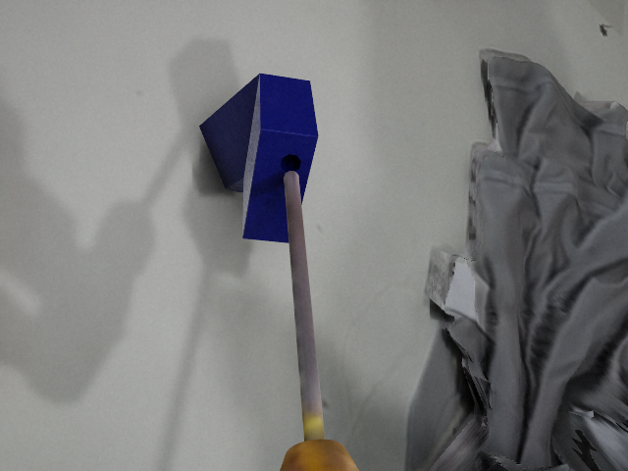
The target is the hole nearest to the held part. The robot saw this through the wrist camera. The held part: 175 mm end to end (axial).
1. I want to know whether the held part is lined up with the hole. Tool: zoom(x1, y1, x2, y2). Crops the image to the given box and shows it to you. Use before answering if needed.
zoom(220, 120, 350, 250)
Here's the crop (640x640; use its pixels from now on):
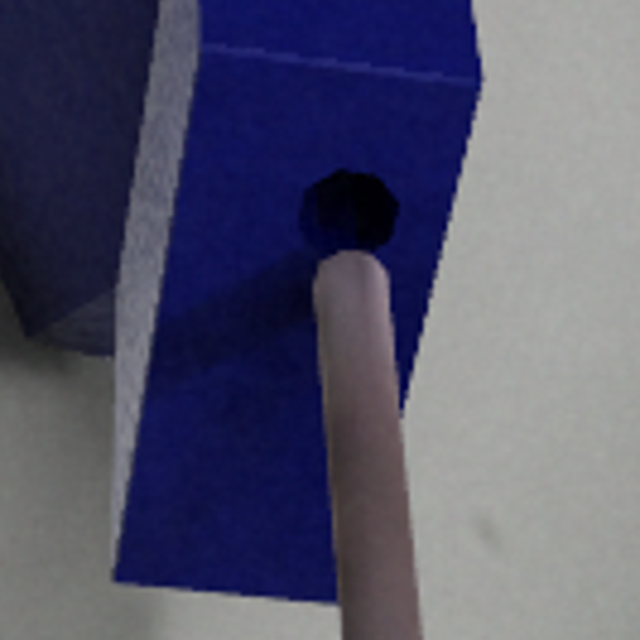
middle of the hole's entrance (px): x=348, y=215
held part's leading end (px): x=350, y=278
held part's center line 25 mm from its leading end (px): x=373, y=569
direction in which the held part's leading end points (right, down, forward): [-0.08, -0.75, 0.66]
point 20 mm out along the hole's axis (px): x=364, y=413
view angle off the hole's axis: 35 deg
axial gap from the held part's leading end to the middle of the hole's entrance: 0.002 m
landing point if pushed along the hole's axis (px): x=348, y=256
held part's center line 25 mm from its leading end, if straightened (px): x=370, y=537
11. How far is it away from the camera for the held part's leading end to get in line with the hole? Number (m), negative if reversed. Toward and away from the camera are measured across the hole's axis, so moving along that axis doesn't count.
-0.003
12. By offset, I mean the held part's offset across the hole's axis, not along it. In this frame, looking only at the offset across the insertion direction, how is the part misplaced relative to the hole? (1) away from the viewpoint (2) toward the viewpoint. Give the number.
1
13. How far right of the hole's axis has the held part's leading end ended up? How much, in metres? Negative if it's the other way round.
0.000
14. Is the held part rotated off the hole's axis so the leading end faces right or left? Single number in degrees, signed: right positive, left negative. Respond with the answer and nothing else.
0
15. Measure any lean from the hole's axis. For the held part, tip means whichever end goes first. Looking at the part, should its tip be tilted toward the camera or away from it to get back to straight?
away
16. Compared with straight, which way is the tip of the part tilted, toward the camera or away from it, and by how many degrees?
Toward the camera, 6°
